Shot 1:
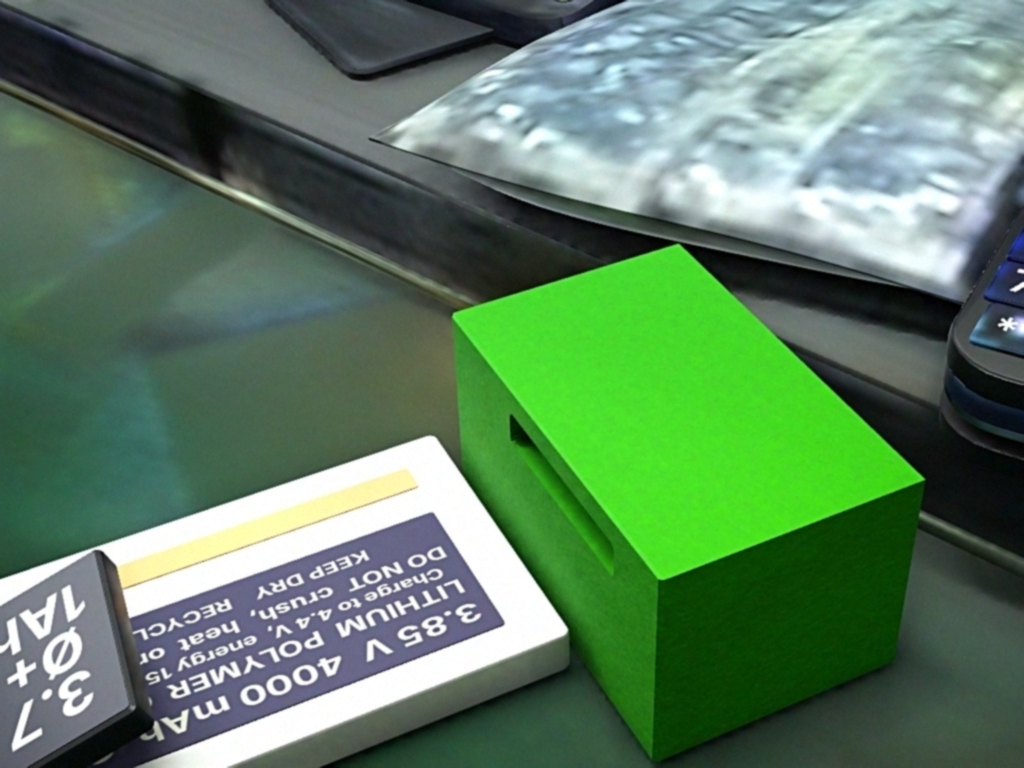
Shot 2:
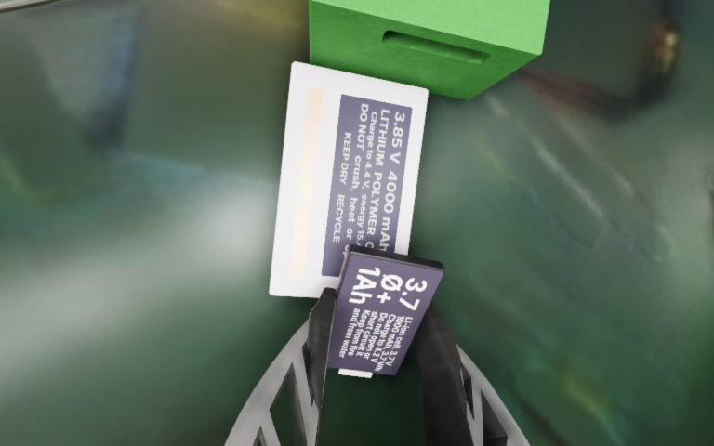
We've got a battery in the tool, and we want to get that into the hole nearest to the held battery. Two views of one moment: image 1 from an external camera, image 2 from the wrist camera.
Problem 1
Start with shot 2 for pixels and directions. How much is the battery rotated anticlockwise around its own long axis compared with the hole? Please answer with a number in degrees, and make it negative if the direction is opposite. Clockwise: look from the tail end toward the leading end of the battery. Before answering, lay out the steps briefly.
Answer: Across its leading end, its midline runs from [349, 246] to [445, 265]
Matched to the hole, that would run from [349, 247] to [444, 264]
So it's rolled about 1° anticlockwise
Answer: 1
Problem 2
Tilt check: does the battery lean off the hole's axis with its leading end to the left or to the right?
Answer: right
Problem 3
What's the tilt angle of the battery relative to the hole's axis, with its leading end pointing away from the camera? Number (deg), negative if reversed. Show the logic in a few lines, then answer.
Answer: If it were straight, the battery would be seen about 99° from end-on
It's seen about 117° from end-on
Its tail end leans 117 - 99 = 18° further from the camera, so its leading end points nearer to the camera
Answer: -18
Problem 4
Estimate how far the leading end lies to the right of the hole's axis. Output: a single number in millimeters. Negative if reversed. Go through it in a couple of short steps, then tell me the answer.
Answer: Leading end at [398, 256], hole at [436, 48]
Gap along the axis ≈ 64.4 mm
Pushed straight in, it lands at [425, 47]
Its miss has a component of 11.0 px to the left
Scale that way ≈ 3.38 px/mm
Offset = 11.0 / 3.38 = 3.3 mm
Answer: -3.3
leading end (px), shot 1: [127, 631]
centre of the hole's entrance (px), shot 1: [559, 491]
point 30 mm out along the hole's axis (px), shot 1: [369, 558]
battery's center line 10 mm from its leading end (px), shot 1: [63, 669]
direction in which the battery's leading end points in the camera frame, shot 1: [0.86, -0.51, 0.00]
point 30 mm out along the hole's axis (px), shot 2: [423, 148]
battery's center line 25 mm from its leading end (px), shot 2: [376, 315]
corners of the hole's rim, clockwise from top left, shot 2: [386, 29], [492, 54], [480, 64], [380, 41]
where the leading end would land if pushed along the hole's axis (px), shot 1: [549, 482]
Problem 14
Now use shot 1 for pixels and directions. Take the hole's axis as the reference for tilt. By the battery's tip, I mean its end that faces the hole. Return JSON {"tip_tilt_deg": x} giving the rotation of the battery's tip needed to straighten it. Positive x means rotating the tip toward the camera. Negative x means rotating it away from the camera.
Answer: {"tip_tilt_deg": -19}
